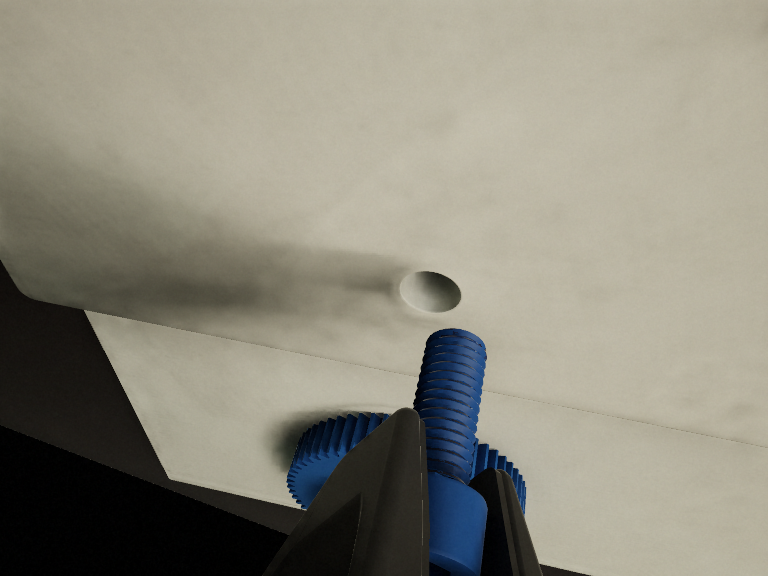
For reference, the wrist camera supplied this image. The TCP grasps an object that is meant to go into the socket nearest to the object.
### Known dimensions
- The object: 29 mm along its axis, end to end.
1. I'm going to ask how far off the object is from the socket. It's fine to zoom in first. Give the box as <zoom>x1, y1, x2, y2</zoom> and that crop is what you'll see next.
<zoom>300, 170, 650, 520</zoom>
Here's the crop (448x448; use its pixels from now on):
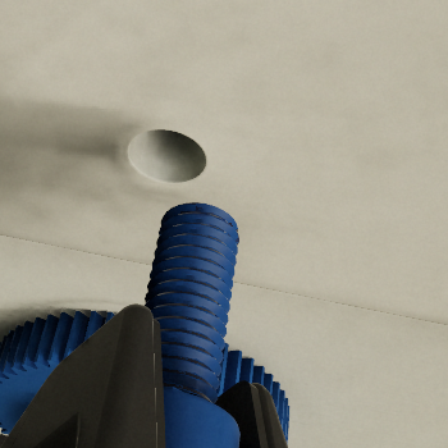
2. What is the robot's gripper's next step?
Shift the object 5.0 mm to the left and 2.9 mm away from the viewer. Then guide it straight in.
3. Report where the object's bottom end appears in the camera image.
[200, 226]
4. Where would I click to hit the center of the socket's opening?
[166, 157]
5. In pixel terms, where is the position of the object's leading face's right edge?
[239, 234]
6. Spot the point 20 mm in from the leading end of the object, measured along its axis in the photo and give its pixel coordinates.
[168, 411]
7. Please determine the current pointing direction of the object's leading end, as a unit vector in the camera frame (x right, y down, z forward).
[0.21, -0.76, 0.62]
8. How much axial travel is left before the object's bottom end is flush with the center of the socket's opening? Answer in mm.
10.8 mm
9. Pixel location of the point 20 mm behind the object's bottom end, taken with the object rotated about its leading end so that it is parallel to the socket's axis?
[169, 408]
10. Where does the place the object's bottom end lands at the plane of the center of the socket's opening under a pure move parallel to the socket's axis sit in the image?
[213, 149]
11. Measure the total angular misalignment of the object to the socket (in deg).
1.8 degrees
